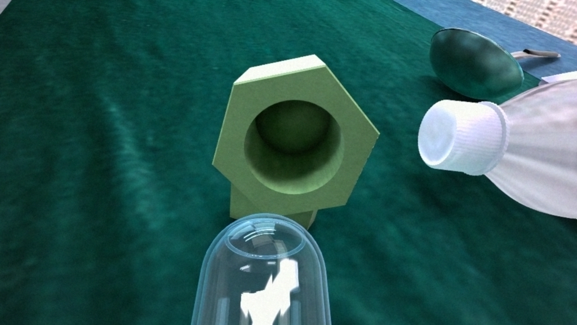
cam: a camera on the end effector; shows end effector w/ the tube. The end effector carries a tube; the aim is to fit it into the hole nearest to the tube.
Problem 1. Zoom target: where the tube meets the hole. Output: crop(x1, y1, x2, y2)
crop(150, 35, 440, 325)
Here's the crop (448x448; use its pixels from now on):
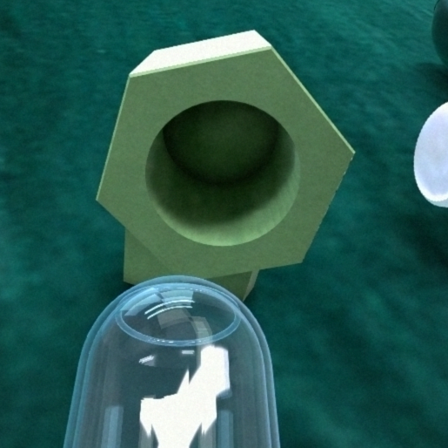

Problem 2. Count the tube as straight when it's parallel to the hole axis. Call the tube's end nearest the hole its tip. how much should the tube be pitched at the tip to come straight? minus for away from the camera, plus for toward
-25°

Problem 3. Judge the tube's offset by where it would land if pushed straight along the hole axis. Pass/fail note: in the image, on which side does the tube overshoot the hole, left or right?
Left

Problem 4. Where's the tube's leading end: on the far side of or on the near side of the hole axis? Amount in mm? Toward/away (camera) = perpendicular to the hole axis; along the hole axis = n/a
Far side, 6 mm

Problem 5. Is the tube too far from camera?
Yes

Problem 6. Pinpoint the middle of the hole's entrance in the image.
x=222, y=177

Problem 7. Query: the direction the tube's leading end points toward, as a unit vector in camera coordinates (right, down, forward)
[-0.01, -0.75, 0.66]

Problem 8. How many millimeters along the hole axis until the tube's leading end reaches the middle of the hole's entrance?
21 mm

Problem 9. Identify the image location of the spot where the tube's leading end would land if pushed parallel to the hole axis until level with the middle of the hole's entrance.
x=188, y=210

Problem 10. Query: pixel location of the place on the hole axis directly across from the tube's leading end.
x=226, y=247

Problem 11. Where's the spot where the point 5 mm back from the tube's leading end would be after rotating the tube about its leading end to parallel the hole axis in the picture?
x=176, y=316
